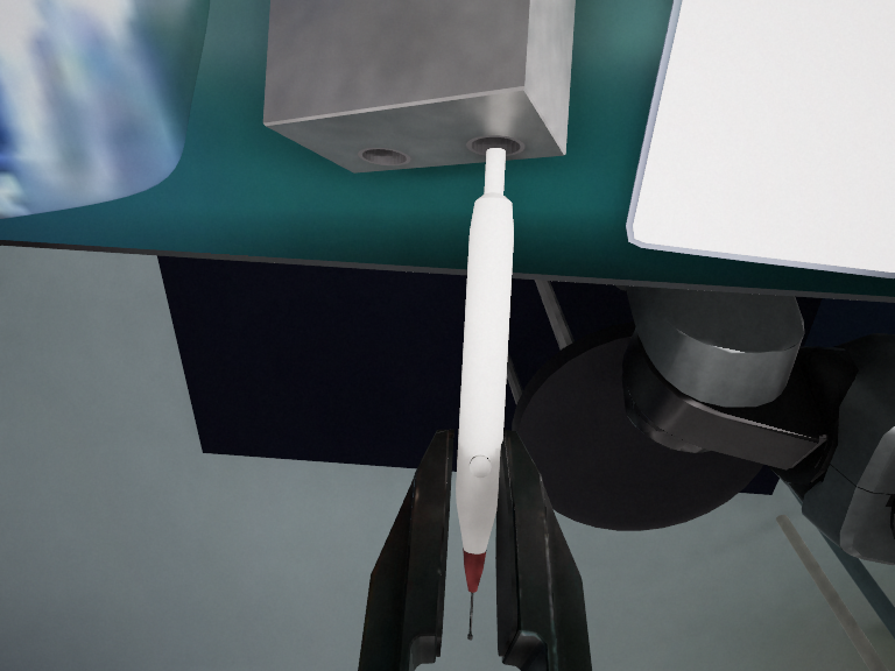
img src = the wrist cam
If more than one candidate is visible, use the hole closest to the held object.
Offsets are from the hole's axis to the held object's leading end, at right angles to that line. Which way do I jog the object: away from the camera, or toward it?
away

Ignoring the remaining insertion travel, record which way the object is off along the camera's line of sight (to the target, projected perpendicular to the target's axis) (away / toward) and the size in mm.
Toward, 2.1 mm
